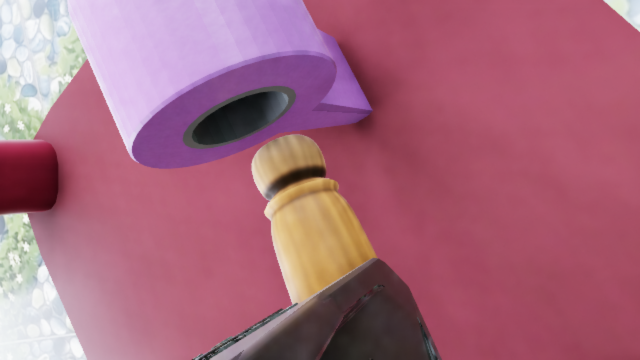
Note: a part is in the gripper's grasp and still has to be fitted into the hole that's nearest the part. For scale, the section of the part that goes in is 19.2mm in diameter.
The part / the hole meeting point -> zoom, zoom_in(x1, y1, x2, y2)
zoom_in(180, 20, 490, 330)
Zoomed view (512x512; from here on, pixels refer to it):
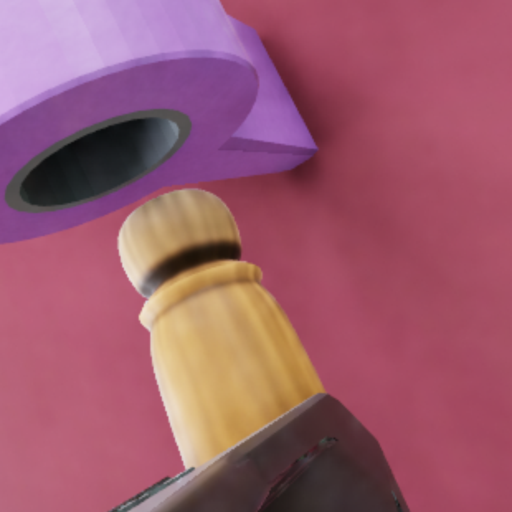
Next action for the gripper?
Swing the part's rear end 4° right and 14° away from the camera, pivoting on its leading end. Move the part 5 mm left and 10 mm toward the camera. Then guide it straight in.
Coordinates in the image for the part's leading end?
x=168, y=216
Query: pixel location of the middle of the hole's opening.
x=102, y=164
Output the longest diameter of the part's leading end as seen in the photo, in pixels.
110
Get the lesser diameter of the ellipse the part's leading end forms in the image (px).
51
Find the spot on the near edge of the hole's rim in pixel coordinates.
x=84, y=135
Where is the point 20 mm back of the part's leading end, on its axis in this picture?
x=215, y=330
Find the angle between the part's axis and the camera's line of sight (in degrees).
63
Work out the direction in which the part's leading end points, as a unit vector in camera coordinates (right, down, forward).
[-0.38, -0.85, 0.36]
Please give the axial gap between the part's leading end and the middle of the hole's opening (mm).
8
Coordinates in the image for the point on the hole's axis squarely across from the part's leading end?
x=126, y=216
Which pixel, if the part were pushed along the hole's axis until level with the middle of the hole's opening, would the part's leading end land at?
x=145, y=170
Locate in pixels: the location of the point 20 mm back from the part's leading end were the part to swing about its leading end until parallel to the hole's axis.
x=224, y=332
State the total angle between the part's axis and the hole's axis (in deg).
15
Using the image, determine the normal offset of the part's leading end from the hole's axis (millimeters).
12
